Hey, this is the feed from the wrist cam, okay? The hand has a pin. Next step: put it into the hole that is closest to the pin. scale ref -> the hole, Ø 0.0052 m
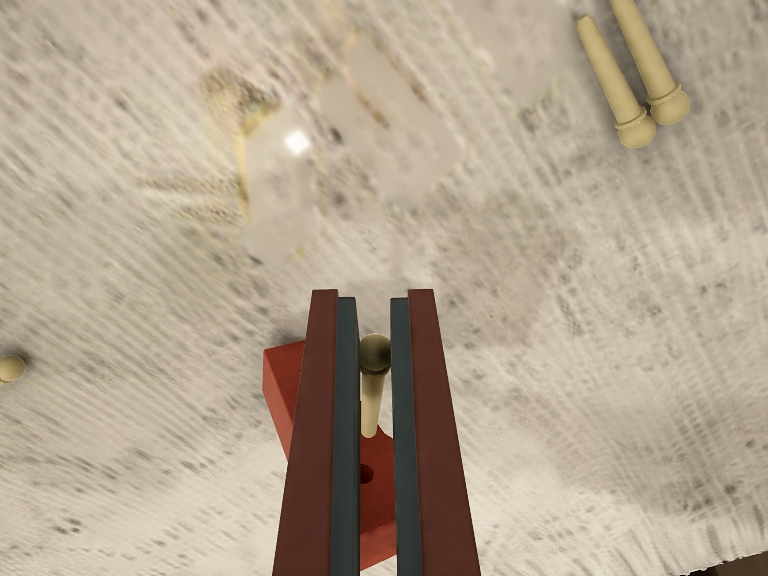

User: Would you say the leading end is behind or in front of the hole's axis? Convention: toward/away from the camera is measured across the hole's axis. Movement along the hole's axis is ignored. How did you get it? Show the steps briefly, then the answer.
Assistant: Leading end at (368, 433), hole at (362, 473)
Gap along the axis ≈ 7.1 mm
Pushed straight in, it lands at (364, 453)
Its miss has a component of 20.5 px away from the viewer
Scale that way ≈ 3.69 px/mm
Offset = 20.5 / 3.69 = 5.6 mm
=> behind
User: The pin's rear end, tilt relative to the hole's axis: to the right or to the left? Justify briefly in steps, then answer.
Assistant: Leading end at (368, 433)
30 mm back along its center line: (376, 340)
If it were straight, that would be at (388, 334)
The difference has a component of 10.8 px to the left
At about 5.21 px/mm, that's 10.8 / 5.21 = 2.1 mm
Its rear end leans asin(2.1 / 30) = 4° that way, so its leading end points to the right
=> left
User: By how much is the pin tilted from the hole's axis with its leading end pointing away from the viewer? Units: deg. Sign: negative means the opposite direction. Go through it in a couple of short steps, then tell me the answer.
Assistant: Leading end at (368, 433)
30 mm back along its center line: (376, 340)
If it were straight, that would be at (388, 334)
The difference has a component of 8.0 px toward the viewer
At about 3.46 px/mm, that's 8.0 / 3.46 = 2.3 mm
Its rear end leans asin(2.3 / 30) = 4° that way, so its leading end points away from the viewer
=> 4
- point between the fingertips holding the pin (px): (374, 333)
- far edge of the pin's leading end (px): (369, 427)
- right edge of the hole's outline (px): (374, 476)
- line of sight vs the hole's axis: 35°
